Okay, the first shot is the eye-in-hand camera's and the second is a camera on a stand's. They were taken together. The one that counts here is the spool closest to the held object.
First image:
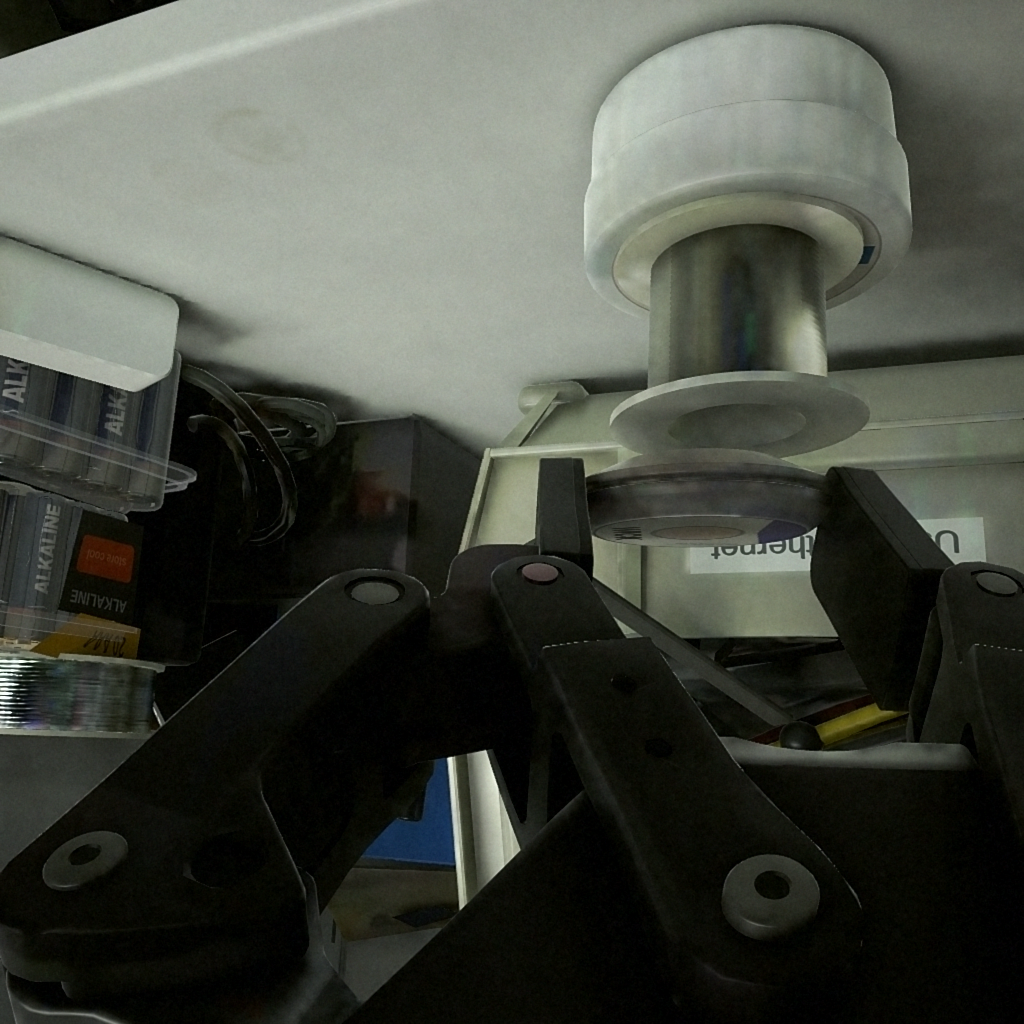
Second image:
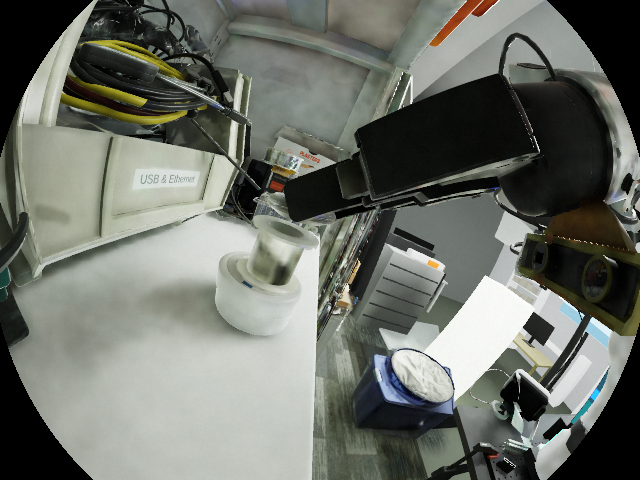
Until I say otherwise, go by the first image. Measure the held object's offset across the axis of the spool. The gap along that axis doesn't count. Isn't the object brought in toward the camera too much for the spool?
Yes

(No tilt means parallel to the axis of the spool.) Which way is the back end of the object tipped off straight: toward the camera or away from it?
The back end is tipped away from the camera.

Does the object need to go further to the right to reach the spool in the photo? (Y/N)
Y

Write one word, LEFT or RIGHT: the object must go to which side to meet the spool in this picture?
RIGHT

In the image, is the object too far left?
Yes
